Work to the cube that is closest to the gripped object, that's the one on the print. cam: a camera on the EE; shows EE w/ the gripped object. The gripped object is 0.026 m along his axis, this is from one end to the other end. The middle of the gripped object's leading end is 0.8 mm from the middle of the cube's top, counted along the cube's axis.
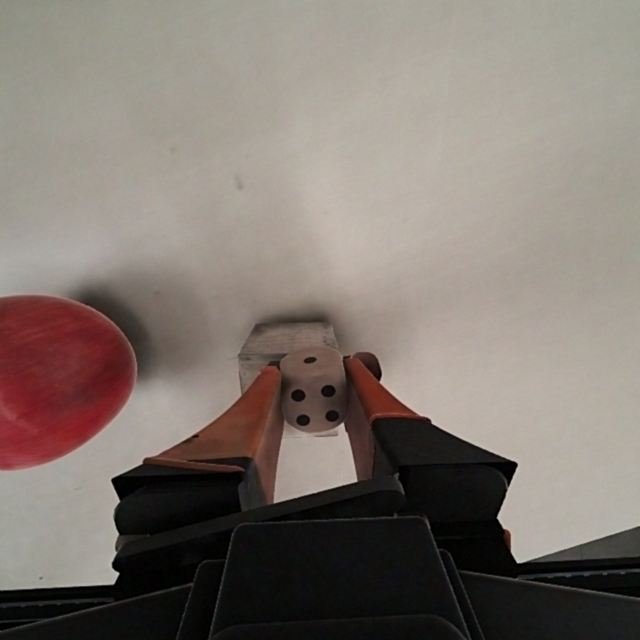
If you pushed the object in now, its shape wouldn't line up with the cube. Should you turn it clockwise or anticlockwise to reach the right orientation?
Turn it clockwise.
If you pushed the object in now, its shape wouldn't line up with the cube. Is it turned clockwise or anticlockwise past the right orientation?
It's turned anticlockwise past it.
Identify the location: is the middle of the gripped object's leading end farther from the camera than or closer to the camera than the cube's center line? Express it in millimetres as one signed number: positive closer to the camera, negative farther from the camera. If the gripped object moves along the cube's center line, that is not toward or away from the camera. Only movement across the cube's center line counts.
15.3
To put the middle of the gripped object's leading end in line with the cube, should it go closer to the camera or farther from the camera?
Farther
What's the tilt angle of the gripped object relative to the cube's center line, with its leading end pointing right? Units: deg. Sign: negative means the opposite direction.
0
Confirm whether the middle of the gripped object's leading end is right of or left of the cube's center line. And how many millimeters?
Right, 11.0 mm
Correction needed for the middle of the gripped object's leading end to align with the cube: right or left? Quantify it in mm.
Left, 11.0 mm
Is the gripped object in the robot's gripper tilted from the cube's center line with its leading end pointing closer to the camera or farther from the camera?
Closer
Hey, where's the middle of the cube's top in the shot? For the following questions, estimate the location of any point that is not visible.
[290, 398]
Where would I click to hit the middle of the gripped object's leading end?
[314, 371]
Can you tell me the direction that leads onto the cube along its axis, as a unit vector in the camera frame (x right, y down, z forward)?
[-0.05, -0.29, 0.96]
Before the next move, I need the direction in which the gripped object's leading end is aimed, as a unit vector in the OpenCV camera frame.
[-0.04, -0.33, 0.94]
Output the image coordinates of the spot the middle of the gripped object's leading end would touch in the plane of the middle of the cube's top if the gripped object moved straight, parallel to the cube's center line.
[314, 370]
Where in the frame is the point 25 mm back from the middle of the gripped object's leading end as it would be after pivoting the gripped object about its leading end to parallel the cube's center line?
[315, 401]
